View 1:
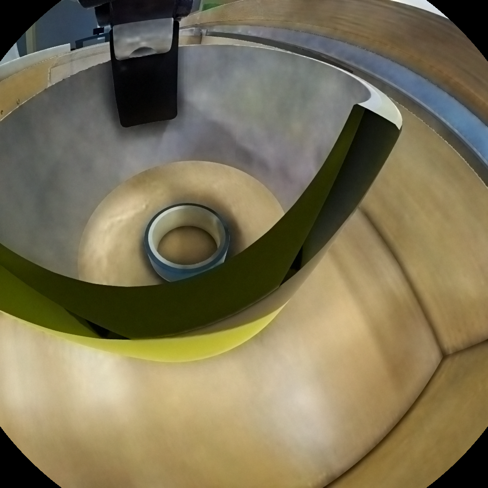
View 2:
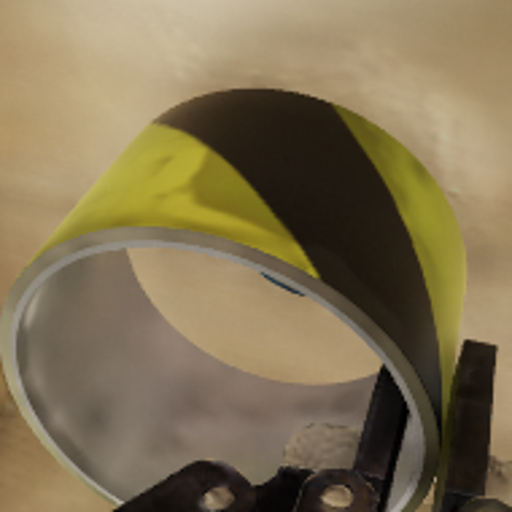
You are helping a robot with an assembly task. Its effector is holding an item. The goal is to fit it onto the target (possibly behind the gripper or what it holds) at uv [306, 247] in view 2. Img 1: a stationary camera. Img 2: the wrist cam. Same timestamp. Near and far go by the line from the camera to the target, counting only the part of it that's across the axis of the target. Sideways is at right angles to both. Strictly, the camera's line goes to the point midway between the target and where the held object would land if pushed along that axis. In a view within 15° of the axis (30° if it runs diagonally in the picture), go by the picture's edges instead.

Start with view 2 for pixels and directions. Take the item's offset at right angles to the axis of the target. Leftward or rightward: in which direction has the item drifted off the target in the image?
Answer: Leftward

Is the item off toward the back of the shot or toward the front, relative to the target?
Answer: Toward the front

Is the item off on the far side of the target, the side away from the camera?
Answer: No

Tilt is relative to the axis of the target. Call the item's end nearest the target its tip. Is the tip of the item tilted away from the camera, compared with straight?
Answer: Yes
